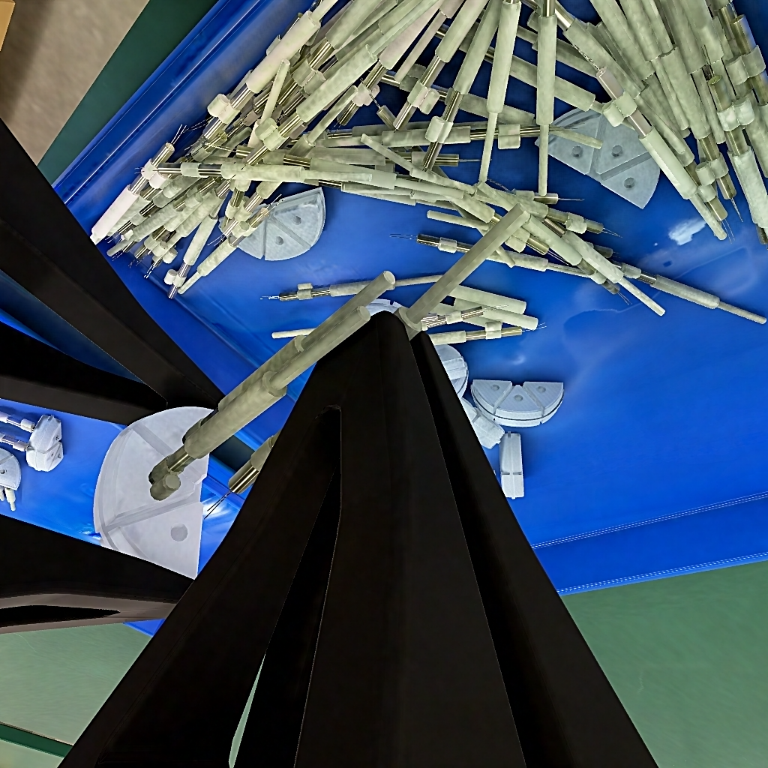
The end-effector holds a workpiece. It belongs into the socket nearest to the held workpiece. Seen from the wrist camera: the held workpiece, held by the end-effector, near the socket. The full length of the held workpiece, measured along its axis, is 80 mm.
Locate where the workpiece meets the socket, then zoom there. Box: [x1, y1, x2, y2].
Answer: [140, 430, 280, 570]
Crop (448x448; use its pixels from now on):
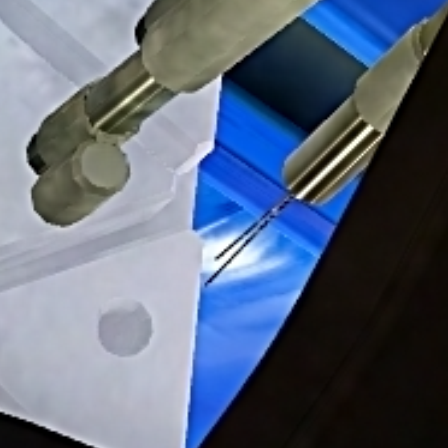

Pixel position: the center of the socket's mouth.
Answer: (121, 327)

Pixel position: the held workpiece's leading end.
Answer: (211, 271)

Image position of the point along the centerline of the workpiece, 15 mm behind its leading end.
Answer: (343, 145)

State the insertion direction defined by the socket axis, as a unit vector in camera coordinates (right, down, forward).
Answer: [-0.67, 0.44, 0.59]

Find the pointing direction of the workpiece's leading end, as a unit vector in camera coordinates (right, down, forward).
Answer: [-0.65, 0.59, 0.49]

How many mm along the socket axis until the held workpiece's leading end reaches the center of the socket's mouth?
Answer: 7 mm

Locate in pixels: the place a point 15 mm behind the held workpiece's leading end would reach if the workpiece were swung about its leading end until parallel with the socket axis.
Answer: (344, 188)

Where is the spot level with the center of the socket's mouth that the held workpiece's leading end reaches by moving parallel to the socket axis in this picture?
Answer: (154, 307)

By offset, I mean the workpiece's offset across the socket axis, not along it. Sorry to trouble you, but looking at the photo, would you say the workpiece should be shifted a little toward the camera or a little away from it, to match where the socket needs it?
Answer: toward

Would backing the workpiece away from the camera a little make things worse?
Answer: Yes

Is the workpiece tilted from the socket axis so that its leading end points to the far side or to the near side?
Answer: Near side

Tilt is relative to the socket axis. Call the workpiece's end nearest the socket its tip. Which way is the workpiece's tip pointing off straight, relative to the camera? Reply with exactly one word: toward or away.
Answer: toward

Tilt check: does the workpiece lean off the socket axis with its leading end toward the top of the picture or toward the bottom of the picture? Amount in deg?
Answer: 8° down

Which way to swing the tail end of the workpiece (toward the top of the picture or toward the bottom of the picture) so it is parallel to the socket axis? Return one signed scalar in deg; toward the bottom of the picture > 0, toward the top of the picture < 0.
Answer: 8
